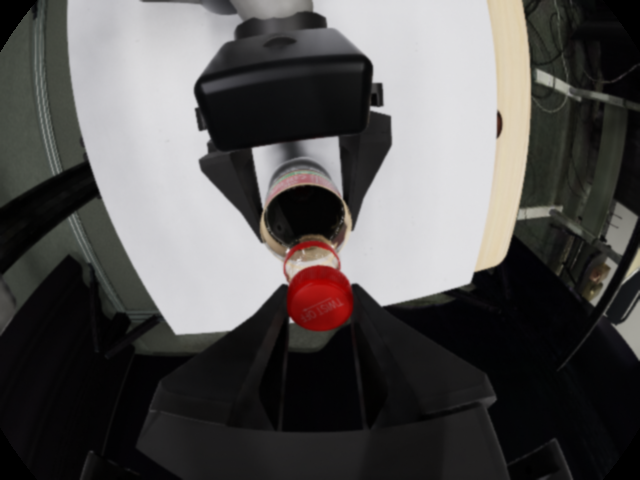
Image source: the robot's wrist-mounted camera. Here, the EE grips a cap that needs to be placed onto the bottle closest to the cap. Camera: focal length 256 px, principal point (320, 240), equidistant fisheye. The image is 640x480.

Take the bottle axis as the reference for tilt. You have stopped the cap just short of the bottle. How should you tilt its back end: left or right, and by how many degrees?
Right, 5°

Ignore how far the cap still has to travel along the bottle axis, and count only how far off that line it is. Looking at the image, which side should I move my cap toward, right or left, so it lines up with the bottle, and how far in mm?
Left, 2 mm

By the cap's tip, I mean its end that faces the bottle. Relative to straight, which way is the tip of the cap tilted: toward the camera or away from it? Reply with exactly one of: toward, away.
away

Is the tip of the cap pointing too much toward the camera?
No
